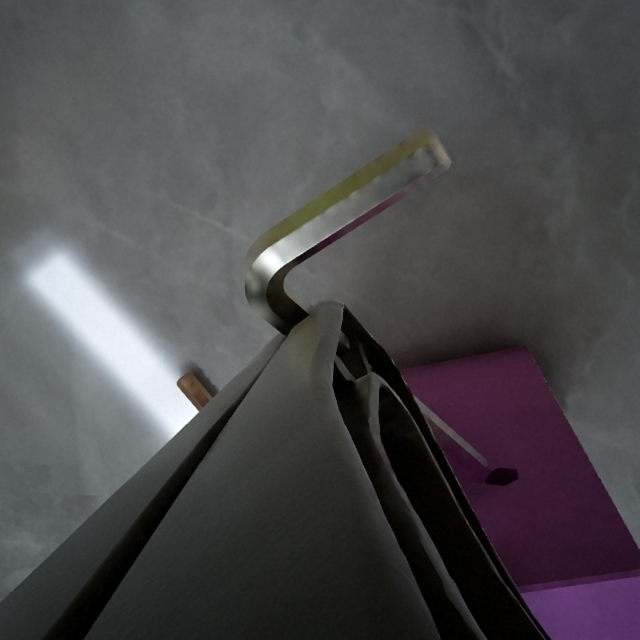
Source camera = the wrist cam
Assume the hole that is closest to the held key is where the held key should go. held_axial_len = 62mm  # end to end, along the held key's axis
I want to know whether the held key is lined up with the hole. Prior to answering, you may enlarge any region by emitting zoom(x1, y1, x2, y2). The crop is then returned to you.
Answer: zoom(370, 340, 610, 580)
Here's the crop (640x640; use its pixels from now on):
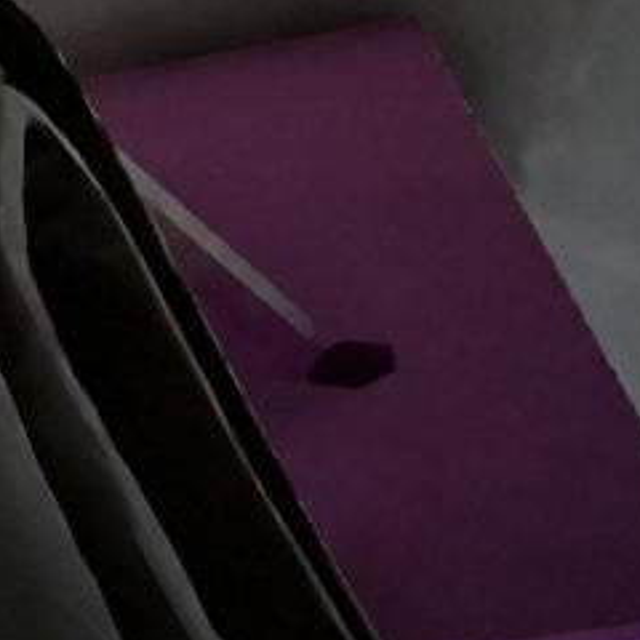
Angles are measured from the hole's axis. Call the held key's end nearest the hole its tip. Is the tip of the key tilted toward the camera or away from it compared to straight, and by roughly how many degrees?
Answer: Away from the camera, 37°
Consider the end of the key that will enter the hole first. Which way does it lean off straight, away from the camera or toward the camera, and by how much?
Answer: Away from the camera, 37°
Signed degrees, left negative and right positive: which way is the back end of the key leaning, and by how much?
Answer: -17°
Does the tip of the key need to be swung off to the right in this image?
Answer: No.
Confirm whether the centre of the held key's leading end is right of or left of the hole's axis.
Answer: Left
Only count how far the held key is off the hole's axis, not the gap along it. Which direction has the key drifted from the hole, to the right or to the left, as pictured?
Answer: It has drifted to the left.
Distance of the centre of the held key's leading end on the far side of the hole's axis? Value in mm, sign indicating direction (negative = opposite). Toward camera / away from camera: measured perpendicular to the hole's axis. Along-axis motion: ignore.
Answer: -4
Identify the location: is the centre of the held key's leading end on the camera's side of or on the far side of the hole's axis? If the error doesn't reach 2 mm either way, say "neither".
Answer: Camera's side
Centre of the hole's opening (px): (350, 364)
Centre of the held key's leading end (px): (290, 352)
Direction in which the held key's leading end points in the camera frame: [0.53, 0.48, 0.70]
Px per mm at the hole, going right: 16.7
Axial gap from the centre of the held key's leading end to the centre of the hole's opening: 4 mm
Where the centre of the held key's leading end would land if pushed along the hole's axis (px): (301, 409)
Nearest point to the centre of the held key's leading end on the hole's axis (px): (340, 309)
